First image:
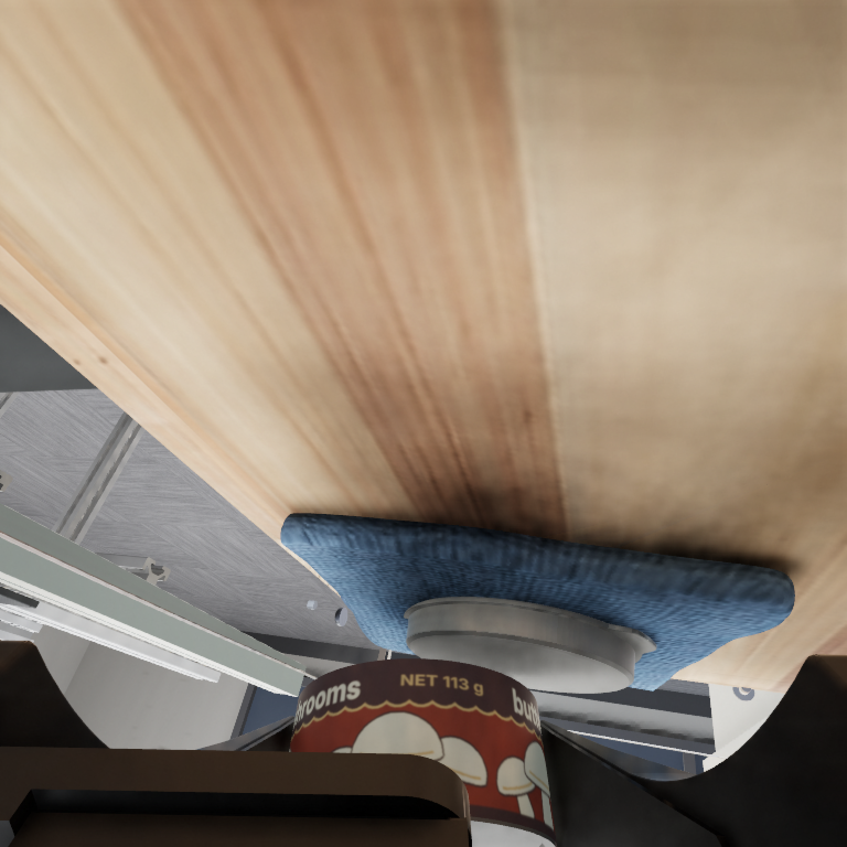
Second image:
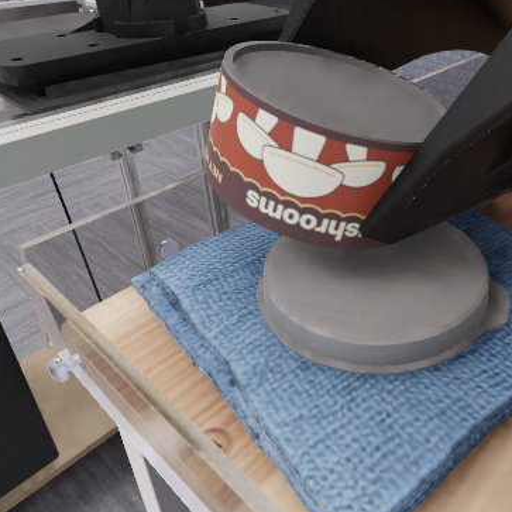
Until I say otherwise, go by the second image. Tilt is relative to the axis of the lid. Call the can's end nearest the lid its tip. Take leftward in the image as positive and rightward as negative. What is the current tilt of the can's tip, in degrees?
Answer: 17°

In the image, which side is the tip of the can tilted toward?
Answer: Left

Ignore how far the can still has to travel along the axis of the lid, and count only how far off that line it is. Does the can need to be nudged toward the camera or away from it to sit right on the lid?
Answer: Toward it

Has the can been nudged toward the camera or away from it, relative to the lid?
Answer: Away from it

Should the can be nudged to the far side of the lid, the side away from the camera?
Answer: No

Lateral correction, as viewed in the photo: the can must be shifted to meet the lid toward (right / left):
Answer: Right

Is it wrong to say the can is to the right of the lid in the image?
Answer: Yes
